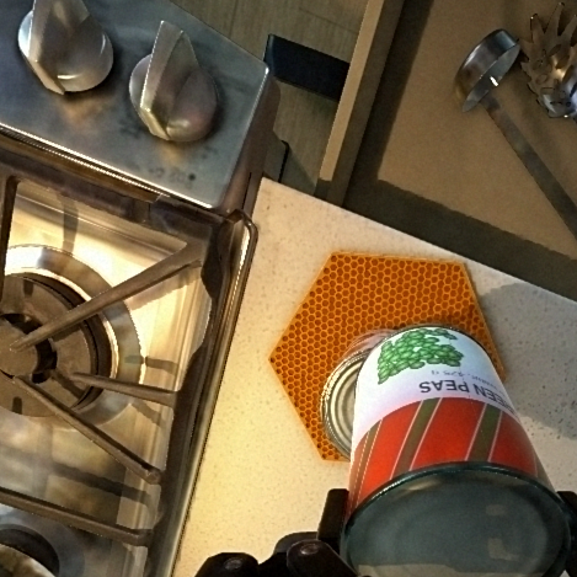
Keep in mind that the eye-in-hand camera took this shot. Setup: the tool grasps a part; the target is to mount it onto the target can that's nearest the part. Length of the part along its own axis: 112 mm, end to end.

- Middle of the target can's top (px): (383, 411)
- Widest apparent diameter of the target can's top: 129 px
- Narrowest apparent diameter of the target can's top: 124 px
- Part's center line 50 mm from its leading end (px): (435, 446)

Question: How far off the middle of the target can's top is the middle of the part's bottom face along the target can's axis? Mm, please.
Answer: Hard to tell at this size: probably 0 to 20 mm. A closer look would help.
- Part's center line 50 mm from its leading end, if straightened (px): (435, 417)
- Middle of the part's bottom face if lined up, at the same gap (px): (383, 418)
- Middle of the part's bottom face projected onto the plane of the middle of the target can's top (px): (423, 386)

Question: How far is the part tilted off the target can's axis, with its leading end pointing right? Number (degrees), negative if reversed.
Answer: -1

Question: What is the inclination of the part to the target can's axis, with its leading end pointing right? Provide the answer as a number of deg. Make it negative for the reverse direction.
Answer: -1

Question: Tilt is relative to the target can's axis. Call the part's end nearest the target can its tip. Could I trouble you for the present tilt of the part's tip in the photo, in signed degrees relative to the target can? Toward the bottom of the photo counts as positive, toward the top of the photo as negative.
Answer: -16°

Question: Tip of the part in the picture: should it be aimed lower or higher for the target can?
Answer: lower

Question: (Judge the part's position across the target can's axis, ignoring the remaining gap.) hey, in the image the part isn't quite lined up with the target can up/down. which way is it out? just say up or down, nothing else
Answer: up

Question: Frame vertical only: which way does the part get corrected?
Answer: Toward the bottom
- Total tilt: 16 degrees
